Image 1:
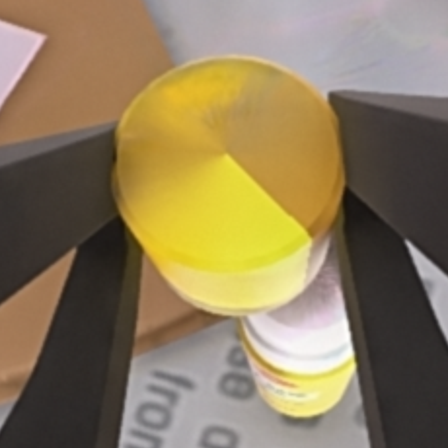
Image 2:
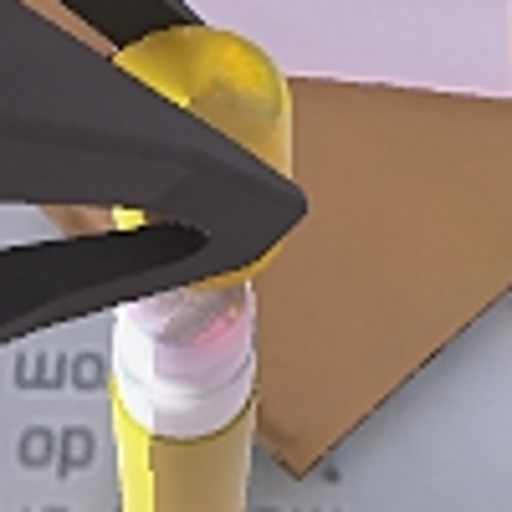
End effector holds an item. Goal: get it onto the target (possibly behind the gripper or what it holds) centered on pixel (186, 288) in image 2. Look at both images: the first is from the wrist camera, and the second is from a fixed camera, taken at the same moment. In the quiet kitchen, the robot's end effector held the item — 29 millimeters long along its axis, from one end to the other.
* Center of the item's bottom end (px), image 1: (239, 228)
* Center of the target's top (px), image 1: (308, 268)
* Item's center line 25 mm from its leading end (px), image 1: (228, 167)
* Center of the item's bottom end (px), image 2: (203, 213)
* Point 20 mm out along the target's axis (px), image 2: (187, 213)
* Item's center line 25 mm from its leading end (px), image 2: (192, 117)
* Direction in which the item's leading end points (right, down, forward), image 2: [-0.03, 0.50, 0.87]
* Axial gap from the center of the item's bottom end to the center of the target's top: 4.0 mm
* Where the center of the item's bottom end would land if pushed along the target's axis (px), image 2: (203, 228)
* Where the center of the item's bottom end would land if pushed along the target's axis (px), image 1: (240, 238)

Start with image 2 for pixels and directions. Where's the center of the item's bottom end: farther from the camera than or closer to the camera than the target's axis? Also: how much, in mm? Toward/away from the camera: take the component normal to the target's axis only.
Farther, 10.7 mm

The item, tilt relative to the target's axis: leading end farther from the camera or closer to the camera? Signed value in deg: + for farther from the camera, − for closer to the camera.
2.8

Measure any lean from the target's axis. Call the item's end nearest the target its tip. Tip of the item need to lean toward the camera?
Yes

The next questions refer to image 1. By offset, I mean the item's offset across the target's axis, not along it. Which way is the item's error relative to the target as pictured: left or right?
Left

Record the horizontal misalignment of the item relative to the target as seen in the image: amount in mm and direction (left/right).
9.3 mm left
